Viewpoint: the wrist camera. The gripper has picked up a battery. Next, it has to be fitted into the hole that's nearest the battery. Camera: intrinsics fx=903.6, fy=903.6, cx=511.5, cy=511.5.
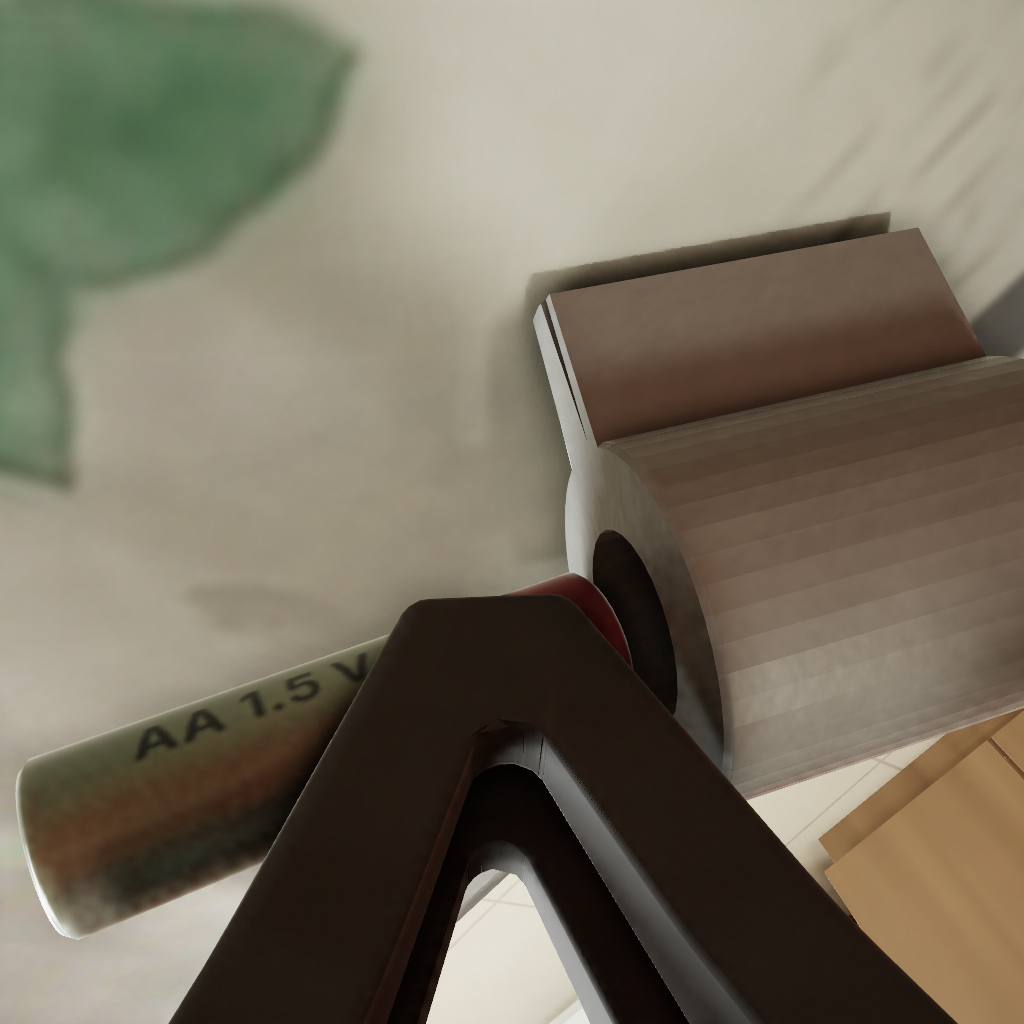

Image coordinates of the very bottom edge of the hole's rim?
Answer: (660, 727)
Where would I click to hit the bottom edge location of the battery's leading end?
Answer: (633, 704)
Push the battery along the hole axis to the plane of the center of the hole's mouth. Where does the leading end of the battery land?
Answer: (614, 635)
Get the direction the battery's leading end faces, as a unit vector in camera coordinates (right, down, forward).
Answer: [0.90, -0.28, 0.34]
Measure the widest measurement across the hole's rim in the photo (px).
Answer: 205
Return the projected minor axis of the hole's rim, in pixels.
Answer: 65
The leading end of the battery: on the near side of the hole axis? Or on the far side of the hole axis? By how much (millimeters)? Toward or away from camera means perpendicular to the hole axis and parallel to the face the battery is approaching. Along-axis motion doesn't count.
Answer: 5.6 mm to the far side
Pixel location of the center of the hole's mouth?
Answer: (631, 627)
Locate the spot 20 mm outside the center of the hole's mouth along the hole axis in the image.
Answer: (414, 687)
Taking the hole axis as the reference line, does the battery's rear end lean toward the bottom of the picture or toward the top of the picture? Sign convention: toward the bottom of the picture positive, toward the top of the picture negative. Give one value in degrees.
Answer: 5
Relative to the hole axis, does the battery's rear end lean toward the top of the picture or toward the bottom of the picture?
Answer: Down
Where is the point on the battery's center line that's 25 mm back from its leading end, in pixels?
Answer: (357, 732)
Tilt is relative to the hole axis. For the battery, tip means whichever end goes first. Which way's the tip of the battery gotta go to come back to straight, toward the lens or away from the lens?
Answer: Toward
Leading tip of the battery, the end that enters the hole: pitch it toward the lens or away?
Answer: Toward the lens
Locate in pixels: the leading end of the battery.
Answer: (608, 636)
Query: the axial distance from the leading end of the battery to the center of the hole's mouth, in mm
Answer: 0.6
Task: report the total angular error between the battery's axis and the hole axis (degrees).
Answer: 8
